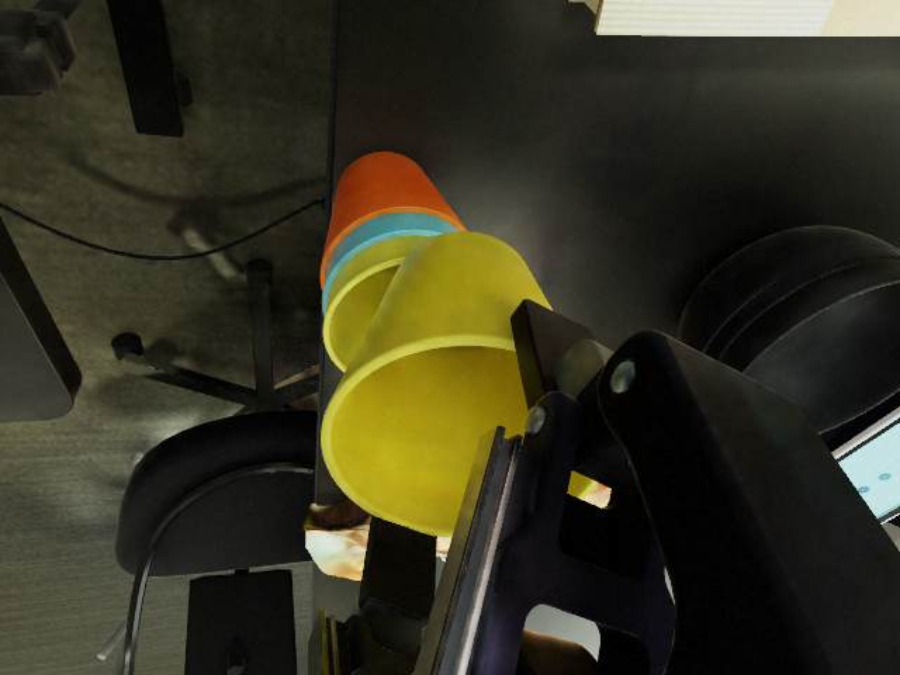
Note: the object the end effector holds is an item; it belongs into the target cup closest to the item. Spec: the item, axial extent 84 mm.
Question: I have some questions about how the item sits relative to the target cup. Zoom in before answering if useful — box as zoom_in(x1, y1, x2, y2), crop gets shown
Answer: zoom_in(130, 90, 680, 640)
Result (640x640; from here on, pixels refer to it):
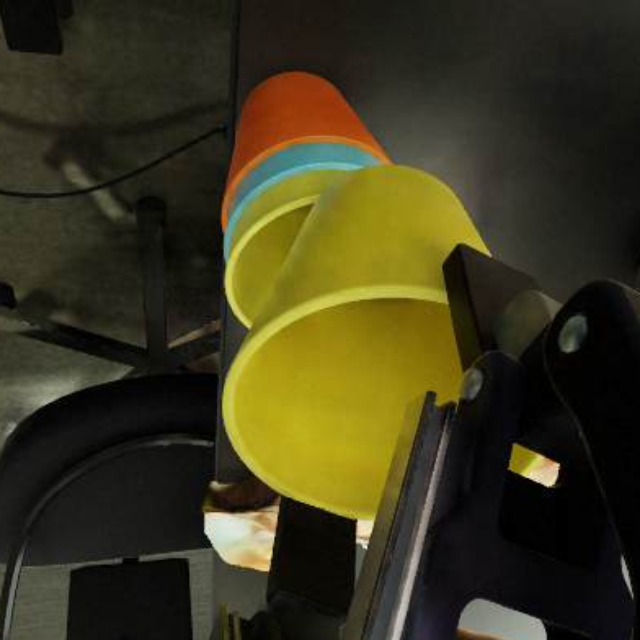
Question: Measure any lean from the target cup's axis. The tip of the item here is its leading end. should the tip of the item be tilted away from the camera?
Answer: no
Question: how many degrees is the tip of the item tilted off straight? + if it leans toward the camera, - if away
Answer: -11°
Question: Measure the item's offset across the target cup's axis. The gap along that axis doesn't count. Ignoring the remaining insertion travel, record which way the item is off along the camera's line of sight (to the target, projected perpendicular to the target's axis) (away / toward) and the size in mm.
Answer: Toward, 21 mm
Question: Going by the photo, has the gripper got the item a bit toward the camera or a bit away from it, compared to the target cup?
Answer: A bit toward the camera, 21 mm.
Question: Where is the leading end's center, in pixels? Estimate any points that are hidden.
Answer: [387, 237]
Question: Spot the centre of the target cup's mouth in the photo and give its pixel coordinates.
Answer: [331, 280]
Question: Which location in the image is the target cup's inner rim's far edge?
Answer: [351, 340]
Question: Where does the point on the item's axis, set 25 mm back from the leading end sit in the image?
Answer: [388, 279]
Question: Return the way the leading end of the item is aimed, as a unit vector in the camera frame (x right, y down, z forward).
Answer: [0.01, -0.59, 0.81]
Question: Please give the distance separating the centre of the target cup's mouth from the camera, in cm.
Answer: 23.1 cm
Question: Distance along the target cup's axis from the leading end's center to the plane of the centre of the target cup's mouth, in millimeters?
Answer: 9 mm
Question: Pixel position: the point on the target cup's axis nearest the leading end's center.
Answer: [334, 297]
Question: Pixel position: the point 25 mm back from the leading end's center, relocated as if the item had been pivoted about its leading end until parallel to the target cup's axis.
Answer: [404, 286]
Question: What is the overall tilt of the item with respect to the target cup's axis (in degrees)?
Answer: 15
